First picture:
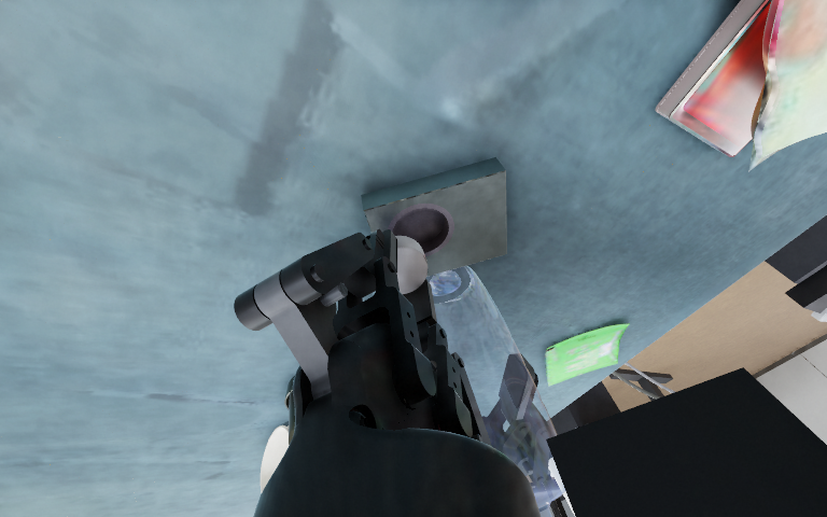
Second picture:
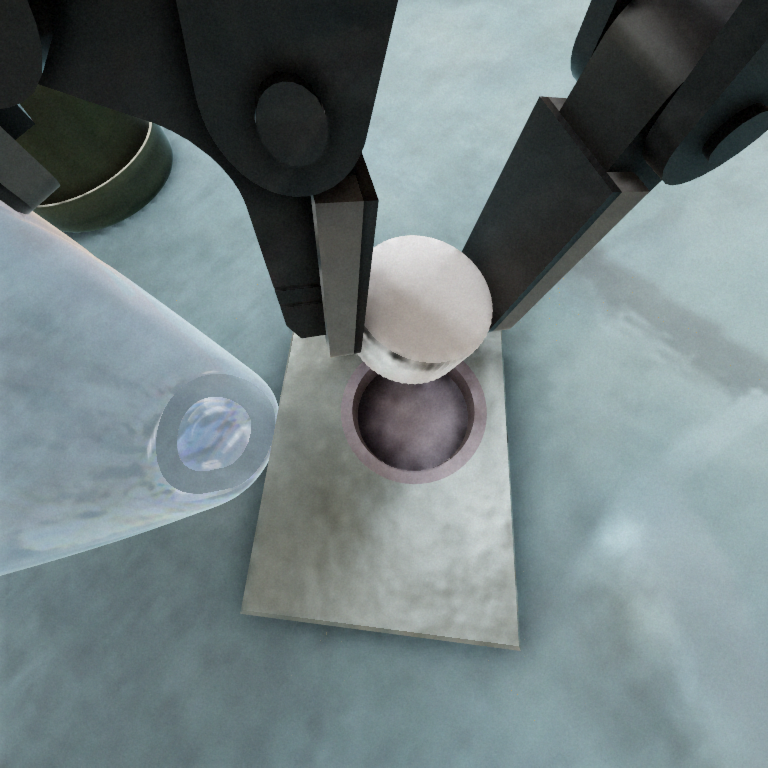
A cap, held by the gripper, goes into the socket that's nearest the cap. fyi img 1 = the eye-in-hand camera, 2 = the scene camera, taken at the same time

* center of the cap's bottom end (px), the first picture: (397, 258)
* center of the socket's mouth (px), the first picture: (420, 232)
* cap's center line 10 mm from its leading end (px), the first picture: (399, 266)
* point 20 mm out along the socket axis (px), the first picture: (427, 253)
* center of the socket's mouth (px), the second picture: (412, 407)
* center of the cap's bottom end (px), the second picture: (407, 328)
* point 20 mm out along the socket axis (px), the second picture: (413, 388)
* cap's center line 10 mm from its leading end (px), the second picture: (418, 308)
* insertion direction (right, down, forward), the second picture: [0.08, 0.30, 0.95]
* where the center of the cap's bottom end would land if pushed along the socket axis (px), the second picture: (407, 351)
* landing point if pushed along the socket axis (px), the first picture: (394, 242)
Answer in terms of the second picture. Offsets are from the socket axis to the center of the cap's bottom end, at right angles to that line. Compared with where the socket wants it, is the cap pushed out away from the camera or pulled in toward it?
Pushed out
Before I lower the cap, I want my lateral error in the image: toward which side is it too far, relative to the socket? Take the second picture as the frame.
The left.
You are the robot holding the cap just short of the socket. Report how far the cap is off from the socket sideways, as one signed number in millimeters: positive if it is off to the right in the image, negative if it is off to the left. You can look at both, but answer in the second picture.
-1.6 mm
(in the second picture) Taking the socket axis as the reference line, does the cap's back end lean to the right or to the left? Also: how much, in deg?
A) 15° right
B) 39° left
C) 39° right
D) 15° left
A
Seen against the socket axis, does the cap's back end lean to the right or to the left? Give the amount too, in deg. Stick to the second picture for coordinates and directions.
15° right
